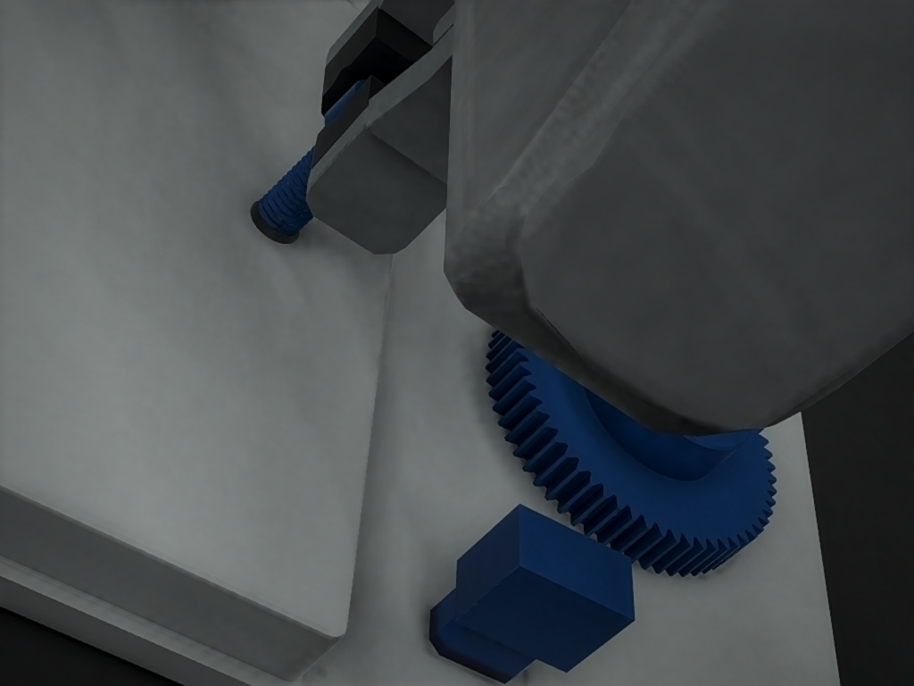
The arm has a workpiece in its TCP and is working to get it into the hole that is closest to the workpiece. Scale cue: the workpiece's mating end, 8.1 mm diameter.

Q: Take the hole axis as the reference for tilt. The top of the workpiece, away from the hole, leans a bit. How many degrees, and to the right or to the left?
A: 6° to the right
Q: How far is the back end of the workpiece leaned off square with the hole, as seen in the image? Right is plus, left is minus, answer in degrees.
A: 6°
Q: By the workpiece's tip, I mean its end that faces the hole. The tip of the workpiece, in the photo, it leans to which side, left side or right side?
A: left
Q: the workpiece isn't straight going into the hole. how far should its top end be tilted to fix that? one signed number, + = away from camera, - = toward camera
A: -3°
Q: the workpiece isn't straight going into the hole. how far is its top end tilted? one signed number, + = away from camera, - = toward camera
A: +3°
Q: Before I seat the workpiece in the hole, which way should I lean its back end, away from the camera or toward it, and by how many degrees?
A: Toward the camera, by 3 degrees.
